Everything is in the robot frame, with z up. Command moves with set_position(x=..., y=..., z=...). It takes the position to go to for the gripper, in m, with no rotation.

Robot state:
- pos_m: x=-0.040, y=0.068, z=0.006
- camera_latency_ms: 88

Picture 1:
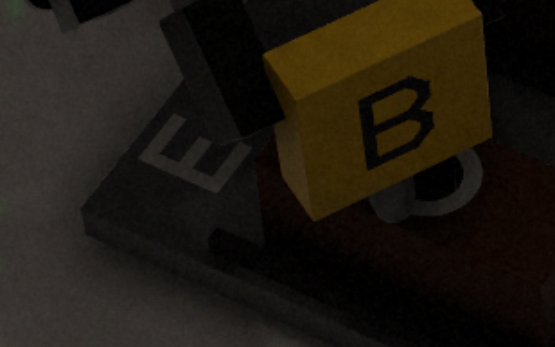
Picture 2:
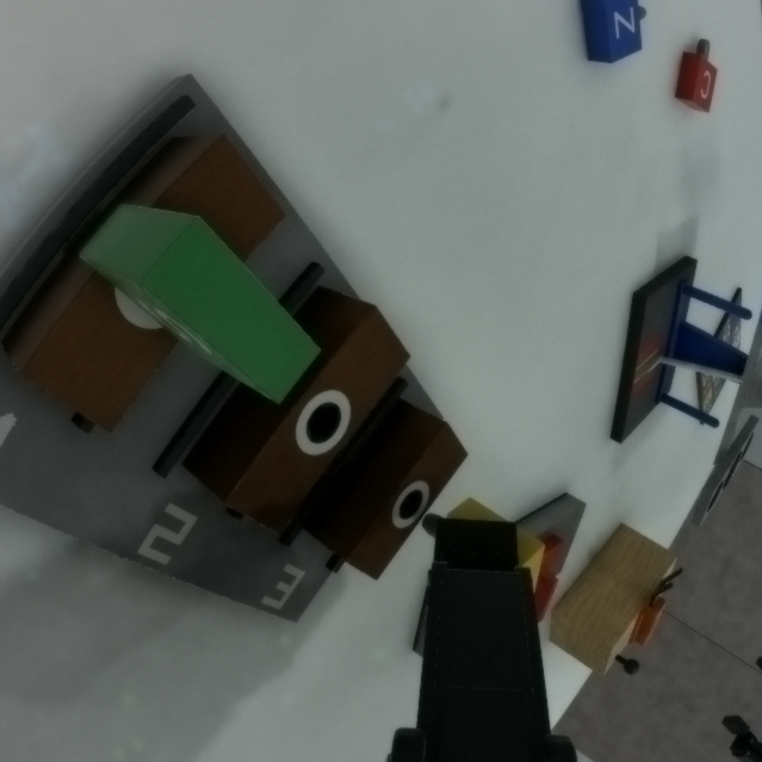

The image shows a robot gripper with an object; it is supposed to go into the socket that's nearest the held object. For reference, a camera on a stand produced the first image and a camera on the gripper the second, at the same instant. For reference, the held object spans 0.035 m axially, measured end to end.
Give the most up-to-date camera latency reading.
88 ms

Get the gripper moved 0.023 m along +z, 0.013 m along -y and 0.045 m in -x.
set_position(x=-0.085, y=0.055, z=0.029)
